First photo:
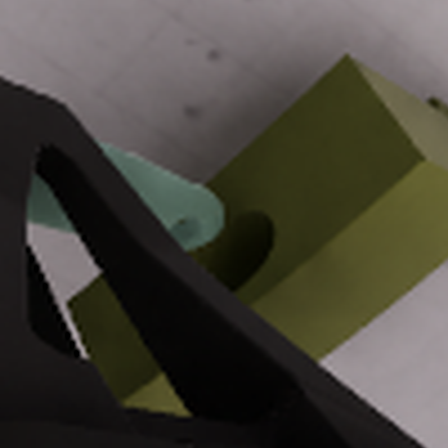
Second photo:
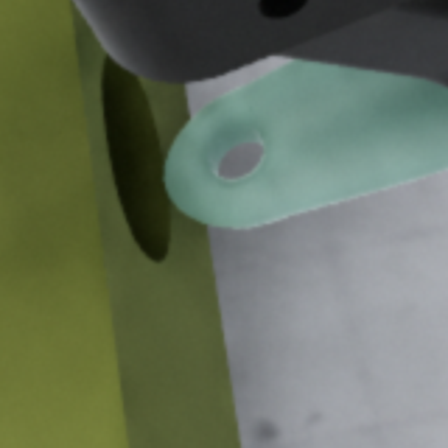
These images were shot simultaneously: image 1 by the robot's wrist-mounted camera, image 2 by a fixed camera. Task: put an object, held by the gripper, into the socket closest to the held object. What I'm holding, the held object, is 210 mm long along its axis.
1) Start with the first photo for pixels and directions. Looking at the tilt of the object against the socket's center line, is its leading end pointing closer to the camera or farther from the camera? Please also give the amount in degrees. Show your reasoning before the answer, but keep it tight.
Leading end at (216, 230)
10 mm back along its center line: (173, 217)
If it were straight, that would be at (181, 220)
The difference has a component of 9.2 px farther from the camera
At about 4.53 px/mm, that's 9.2 / 4.53 = 2.0 mm
Its back end leans asin(2.0 / 10) = 12° that way, so its leading end points closer to the camera
=> 12° closer
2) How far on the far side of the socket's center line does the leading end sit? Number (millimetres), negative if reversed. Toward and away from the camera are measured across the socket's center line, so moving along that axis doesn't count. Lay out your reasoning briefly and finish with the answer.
The first photo: leading end at (216, 230), socket at (223, 261)
The second photo: leading end at (167, 190), socket at (136, 155)
Let g be the gap along the axis, d the offset away from the first photo's camera, and s the offset downward in the first photo
s ≈ -5.0 mm
In the first photo it looks 2.8 mm out along the axis: 0.59 g + 0.81 d + 0.02 s = 2.8
In the second photo it looks 1.7 mm out along the axis: 0.93 g + 0.37 d - 0.06 s = 1.7
Solving: g = 0.1 mm, d = 3.5 mm
=> 3.5
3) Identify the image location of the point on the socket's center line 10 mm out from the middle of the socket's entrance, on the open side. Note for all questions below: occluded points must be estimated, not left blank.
(189, 252)
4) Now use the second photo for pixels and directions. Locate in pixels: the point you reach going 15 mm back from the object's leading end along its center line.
(305, 133)
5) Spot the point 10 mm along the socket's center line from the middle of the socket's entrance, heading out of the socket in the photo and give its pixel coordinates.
(226, 120)
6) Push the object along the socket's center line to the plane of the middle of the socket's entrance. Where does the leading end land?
(165, 190)
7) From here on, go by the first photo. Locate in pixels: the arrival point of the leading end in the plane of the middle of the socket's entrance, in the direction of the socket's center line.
(216, 230)
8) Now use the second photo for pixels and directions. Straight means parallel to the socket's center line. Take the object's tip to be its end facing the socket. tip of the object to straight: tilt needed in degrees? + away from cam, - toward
+12°
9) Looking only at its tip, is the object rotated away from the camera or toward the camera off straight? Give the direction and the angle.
Toward the camera, 12°
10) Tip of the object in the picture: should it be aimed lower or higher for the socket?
higher
